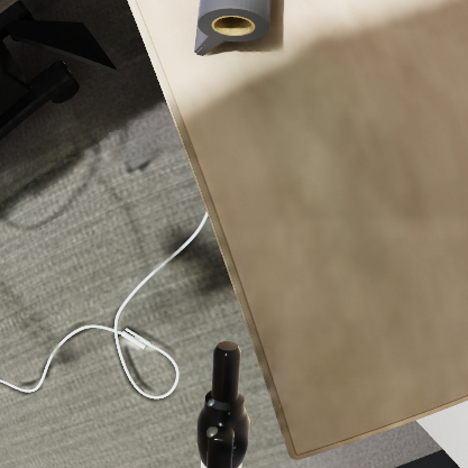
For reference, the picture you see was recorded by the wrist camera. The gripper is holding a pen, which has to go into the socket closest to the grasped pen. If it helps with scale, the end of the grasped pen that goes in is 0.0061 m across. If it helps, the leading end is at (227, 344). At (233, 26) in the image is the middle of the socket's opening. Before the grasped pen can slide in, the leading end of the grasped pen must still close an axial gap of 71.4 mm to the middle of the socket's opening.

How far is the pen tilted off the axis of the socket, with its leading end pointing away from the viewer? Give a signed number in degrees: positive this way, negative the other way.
-14
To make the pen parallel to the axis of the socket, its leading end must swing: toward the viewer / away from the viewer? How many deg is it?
14° away
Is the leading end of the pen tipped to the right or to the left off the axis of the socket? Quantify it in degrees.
1° left
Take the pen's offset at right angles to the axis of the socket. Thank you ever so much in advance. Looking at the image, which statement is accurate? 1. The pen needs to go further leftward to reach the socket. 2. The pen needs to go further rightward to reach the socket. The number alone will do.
1
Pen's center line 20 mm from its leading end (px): (223, 418)
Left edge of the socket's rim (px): (214, 25)
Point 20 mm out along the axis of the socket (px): (227, 103)
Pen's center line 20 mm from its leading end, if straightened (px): (222, 429)
